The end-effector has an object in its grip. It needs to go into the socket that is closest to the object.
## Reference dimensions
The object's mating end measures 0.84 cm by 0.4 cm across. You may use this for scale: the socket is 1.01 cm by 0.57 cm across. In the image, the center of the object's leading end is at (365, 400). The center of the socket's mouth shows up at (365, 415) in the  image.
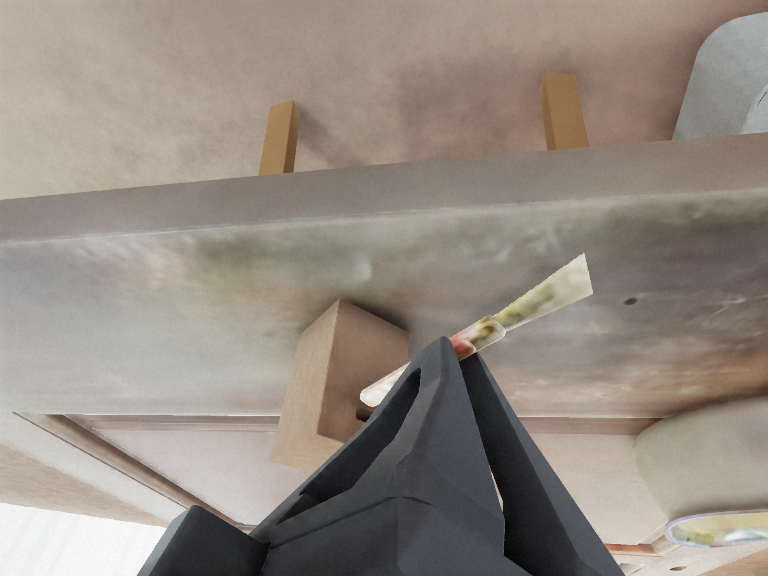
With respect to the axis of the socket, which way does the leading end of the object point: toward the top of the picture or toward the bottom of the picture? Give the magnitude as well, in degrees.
up, 1°
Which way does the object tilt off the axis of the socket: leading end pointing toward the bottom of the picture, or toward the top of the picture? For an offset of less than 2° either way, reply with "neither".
neither
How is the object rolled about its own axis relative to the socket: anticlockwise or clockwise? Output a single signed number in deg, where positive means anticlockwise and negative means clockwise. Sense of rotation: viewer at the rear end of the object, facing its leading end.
-17
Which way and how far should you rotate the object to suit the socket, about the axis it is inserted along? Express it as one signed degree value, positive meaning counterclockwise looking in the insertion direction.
+17°
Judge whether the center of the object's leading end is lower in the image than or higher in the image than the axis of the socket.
higher
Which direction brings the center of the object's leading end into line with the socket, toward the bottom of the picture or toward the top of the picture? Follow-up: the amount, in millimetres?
down, 5.8 mm
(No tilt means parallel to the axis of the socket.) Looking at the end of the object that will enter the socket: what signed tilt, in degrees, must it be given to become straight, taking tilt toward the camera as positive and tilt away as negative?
2°
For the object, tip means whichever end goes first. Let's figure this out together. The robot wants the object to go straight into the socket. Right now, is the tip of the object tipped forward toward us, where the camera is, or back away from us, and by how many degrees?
Back away from us, 2 degrees.
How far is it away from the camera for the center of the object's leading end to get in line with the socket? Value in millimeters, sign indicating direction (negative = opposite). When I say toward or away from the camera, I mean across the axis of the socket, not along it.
+2.8
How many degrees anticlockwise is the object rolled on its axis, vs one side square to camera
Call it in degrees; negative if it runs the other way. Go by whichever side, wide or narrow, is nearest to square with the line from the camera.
+31
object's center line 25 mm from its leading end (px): (400, 379)
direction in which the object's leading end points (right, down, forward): [-0.58, 0.49, 0.66]
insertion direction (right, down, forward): [-0.59, 0.50, 0.63]
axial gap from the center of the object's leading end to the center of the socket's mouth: 8.1 mm
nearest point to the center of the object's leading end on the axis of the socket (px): (376, 410)
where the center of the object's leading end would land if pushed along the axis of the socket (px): (354, 406)
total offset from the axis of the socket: 6.4 mm
